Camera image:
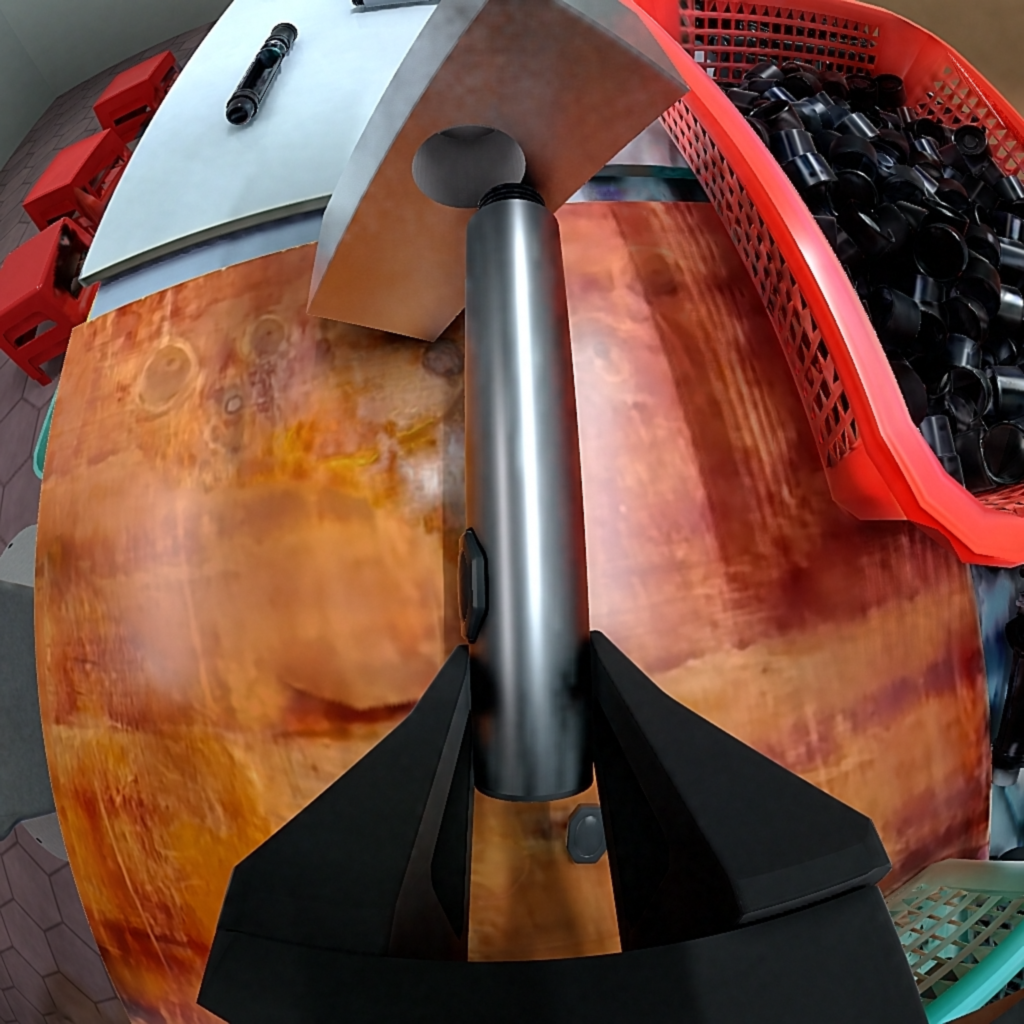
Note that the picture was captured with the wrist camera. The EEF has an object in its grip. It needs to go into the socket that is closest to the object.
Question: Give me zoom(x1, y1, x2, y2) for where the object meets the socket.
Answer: zoom(270, 90, 820, 640)
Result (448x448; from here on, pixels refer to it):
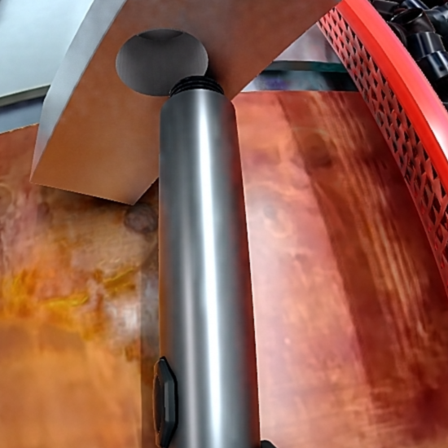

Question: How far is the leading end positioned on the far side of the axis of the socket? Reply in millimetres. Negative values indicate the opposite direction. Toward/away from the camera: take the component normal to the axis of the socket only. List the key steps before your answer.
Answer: Leading end at (196, 92), socket at (161, 64)
Gap along the axis ≈ 2.2 mm
Pushed straight in, it lands at (196, 88)
Its miss has a component of 27.0 px to the far side
Scale that way ≈ 2.1 px/mm
Offset = 27.0 / 2.1 = 12.9 mm
Answer: 12.9

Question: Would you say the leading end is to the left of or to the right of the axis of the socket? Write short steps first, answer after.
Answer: Leading end at (196, 92), socket at (161, 64)
Gap along the axis ≈ 2.2 mm
Pushed straight in, it lands at (196, 88)
Its miss has a component of 32.1 px right
Scale that way ≈ 2.89 px/mm
Offset = 32.1 / 2.89 = 11.1 mm
Answer: right

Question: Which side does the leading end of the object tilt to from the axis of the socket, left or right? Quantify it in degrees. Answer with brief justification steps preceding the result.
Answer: Leading end at (196, 92)
50 mm back along its center line: (201, 208)
If it were straight, that would be at (209, 203)
The difference has a component of 7.6 px left
At about 3.38 px/mm, that's 7.6 / 3.38 = 2.2 mm
Its rear end leans asin(2.2 / 50) = 3° that way, so its leading end points right
Answer: right, 3°

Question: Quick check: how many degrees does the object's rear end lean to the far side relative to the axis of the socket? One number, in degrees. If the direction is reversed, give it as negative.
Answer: 3

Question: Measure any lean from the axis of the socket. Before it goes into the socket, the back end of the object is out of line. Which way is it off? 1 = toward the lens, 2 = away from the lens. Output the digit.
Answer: 2

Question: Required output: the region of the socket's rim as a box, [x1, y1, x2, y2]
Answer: [115, 27, 207, 96]

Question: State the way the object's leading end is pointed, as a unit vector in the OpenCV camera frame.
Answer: [-0.03, -0.98, 0.20]
